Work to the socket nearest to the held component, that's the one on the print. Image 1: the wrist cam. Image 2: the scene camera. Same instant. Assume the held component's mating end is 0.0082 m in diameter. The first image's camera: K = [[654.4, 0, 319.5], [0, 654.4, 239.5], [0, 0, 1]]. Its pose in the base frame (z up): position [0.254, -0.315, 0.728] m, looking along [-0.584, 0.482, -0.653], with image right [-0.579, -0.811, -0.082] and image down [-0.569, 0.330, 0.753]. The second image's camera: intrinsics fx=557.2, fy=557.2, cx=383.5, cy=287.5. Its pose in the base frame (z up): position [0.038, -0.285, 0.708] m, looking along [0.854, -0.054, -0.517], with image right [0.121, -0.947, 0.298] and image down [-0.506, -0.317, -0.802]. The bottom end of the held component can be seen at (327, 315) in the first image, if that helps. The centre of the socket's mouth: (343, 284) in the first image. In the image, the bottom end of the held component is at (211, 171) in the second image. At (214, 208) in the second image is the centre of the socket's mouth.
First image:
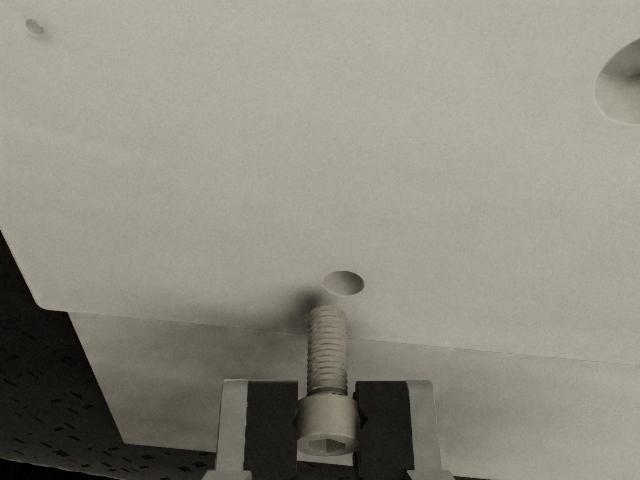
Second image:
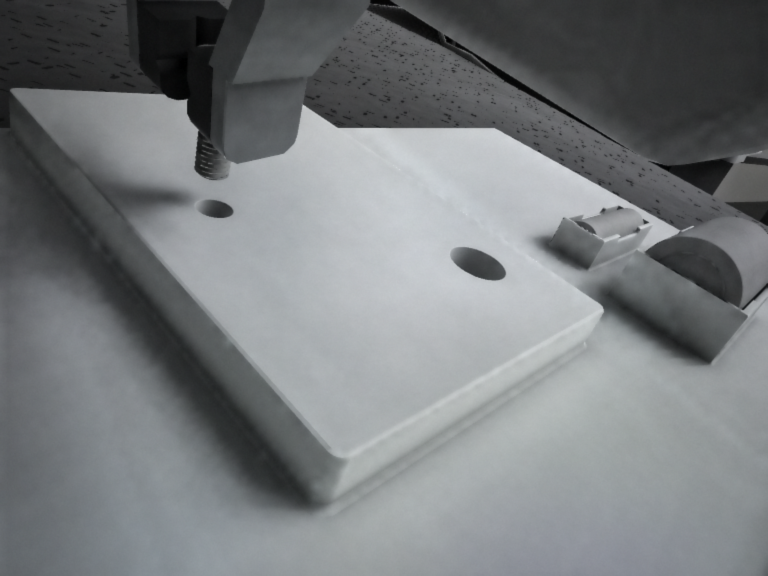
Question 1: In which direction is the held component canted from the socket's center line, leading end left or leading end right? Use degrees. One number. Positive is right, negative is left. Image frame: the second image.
+1
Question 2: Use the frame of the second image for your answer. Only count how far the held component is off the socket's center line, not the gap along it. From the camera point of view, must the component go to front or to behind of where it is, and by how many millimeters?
To front, 2 mm
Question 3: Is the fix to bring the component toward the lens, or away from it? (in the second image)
Toward the lens, 2 mm.
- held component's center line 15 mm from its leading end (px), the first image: (327, 380)
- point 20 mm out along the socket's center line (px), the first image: (337, 362)
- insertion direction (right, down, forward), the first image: [0.08, -0.75, 0.65]
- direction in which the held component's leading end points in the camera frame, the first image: [0.01, -0.81, 0.59]
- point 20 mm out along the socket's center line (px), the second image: (226, 131)
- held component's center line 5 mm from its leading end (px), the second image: (214, 153)
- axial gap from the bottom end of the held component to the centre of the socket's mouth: 8 mm
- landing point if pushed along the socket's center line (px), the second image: (207, 202)
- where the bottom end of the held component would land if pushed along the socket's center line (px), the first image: (330, 283)
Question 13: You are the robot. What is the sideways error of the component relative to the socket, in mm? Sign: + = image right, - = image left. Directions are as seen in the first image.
-3 mm
